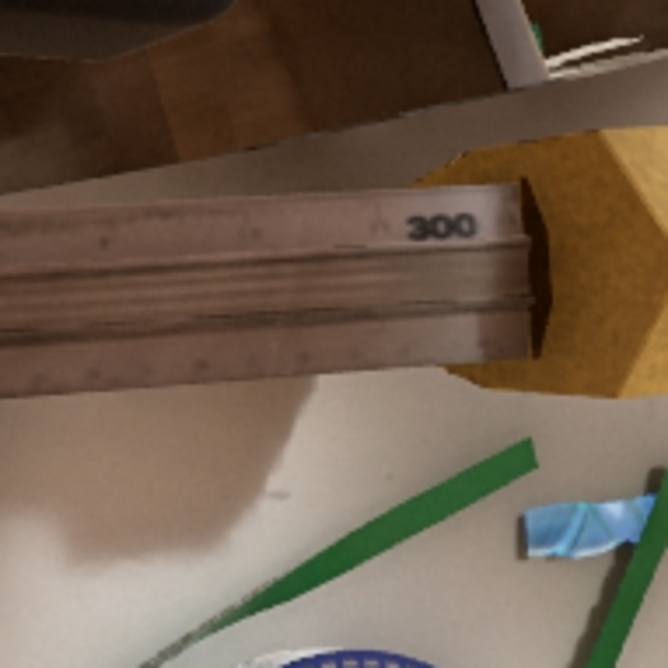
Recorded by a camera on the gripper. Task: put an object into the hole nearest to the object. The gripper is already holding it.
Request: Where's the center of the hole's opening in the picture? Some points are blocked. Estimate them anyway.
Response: (538, 267)

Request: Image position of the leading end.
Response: (525, 270)

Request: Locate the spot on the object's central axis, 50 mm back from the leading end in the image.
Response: (273, 286)

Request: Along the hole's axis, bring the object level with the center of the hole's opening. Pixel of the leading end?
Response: (540, 269)

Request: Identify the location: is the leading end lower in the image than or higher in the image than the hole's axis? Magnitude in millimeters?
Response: lower, 0.4 mm

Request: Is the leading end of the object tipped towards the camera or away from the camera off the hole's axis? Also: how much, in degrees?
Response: towards, 4°

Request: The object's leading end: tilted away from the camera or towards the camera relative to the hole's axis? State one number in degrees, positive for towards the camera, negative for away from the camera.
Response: 4

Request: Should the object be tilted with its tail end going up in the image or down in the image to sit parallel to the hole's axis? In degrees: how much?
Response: down, 1°
